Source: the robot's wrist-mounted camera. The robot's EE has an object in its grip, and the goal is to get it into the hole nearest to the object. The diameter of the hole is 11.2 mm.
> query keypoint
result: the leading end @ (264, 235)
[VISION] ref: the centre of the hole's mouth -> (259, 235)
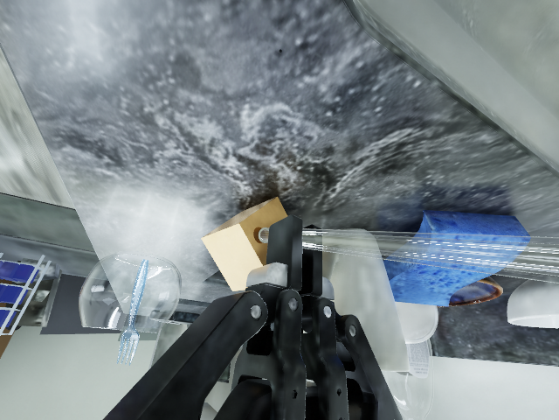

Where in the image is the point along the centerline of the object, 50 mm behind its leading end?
(316, 239)

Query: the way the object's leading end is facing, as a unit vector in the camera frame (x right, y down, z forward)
[-0.56, 0.04, 0.82]

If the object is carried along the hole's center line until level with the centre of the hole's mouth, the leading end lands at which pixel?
(262, 235)

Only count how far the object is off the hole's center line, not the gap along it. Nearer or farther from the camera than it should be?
farther

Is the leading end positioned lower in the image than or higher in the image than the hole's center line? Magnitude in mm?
lower, 1 mm

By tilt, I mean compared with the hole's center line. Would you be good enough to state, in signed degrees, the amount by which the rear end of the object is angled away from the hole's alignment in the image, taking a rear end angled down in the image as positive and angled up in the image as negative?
+11°

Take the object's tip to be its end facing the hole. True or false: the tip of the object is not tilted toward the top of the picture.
False

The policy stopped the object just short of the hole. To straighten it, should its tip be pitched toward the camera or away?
Its tip should be pitched toward the camera.

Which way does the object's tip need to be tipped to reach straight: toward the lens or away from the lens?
Toward the lens, by 17°.
